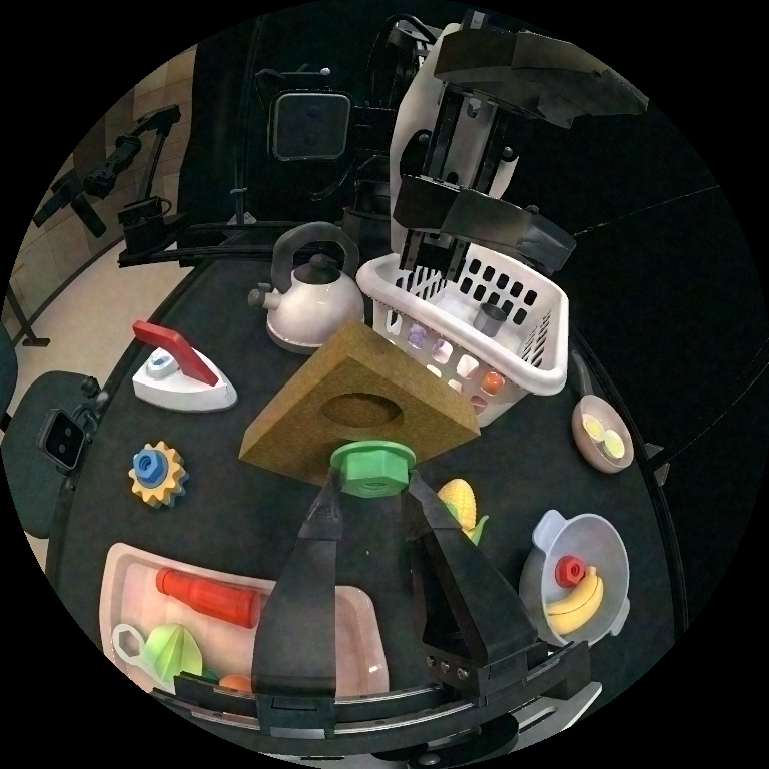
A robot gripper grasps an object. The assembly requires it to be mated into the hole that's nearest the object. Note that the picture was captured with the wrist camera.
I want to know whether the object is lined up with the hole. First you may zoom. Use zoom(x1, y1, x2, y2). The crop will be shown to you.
zoom(290, 340, 470, 520)
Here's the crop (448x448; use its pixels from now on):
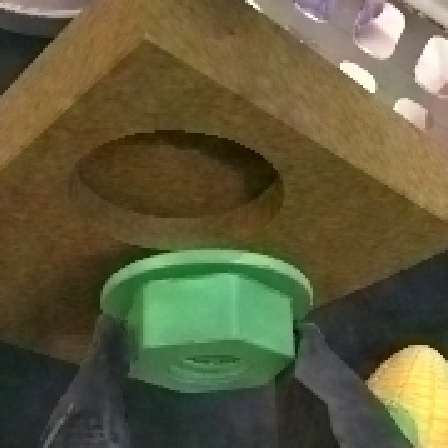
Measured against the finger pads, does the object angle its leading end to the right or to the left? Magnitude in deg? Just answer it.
Right, 1°
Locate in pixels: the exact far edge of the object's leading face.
[204, 337]
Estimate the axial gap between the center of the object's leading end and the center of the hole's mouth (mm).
19.1 mm
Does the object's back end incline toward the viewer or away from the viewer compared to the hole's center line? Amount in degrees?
Toward, 1°
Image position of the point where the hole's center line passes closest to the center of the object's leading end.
[173, 296]
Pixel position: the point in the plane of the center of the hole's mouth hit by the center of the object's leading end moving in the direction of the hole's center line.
[205, 200]
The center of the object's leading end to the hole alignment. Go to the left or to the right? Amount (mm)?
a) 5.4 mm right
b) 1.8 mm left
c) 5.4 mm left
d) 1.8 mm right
c
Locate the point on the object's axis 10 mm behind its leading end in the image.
[208, 354]
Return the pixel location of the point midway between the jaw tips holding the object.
[203, 322]
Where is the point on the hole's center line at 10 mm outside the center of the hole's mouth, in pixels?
[174, 248]
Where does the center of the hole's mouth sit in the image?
[175, 198]
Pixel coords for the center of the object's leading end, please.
[206, 298]
